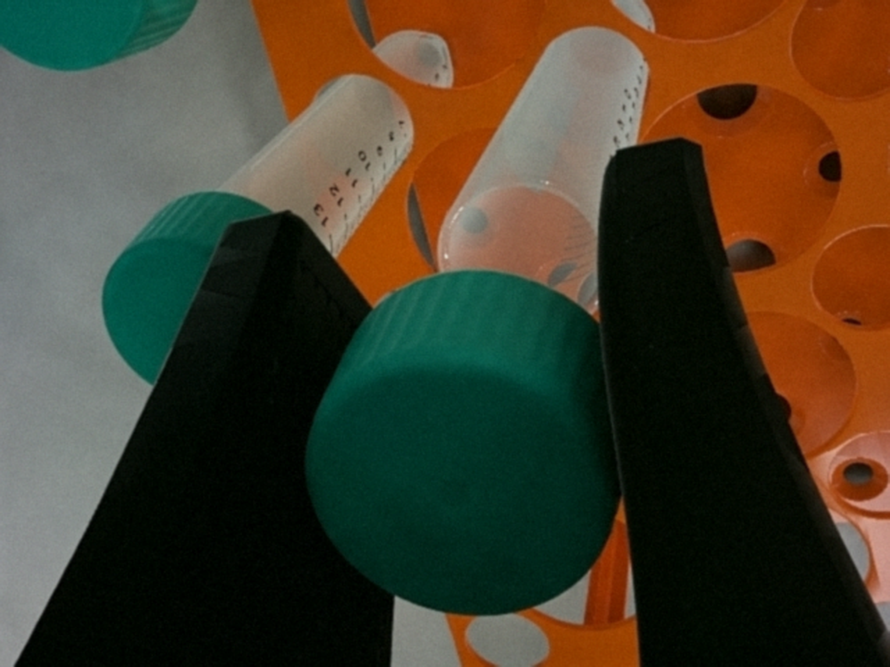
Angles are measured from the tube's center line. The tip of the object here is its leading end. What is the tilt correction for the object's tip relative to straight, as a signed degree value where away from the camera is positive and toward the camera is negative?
-4°

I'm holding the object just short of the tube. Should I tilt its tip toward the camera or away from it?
Toward the camera.

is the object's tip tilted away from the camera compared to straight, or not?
yes

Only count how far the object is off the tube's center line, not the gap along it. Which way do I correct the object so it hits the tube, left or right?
left

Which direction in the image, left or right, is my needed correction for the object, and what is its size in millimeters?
Left, 0.9 mm
